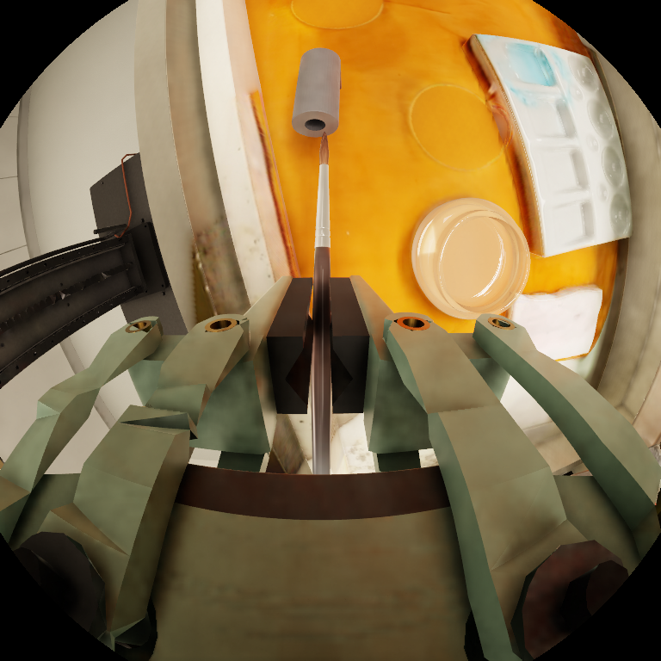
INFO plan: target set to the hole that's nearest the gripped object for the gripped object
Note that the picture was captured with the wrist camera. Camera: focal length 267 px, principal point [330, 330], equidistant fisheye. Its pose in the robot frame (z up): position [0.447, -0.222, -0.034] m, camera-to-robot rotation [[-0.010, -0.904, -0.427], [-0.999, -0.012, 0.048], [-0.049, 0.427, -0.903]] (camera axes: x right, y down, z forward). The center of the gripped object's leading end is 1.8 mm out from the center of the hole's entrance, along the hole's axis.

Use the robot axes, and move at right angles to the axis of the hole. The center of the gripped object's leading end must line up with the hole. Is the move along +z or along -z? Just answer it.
+z
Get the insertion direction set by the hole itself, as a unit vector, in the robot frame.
[0.94, -0.03, -0.34]
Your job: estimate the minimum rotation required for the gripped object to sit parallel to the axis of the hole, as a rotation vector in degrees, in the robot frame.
[0, 2, -1]
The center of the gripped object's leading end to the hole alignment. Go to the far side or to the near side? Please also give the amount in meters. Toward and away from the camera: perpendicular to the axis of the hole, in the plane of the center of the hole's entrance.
Near side, 0.003 m
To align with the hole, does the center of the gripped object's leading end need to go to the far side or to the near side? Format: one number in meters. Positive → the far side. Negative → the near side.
-0.003
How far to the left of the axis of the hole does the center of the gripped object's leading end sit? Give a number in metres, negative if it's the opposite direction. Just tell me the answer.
-0.004
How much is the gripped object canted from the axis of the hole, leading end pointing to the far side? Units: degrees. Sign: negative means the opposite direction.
-1
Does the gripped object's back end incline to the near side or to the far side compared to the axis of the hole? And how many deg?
Far side, 1°
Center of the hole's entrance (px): [315, 125]
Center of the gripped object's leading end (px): [324, 131]
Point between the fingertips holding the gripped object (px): [321, 305]
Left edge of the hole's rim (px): [304, 124]
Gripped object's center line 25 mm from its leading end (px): [323, 179]
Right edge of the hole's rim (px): [325, 125]
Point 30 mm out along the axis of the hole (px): [311, 182]
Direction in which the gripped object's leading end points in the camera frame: [0.01, -0.99, -0.13]
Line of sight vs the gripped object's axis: 55°
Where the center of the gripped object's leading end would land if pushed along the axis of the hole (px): [324, 128]
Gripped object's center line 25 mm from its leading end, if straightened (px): [322, 178]
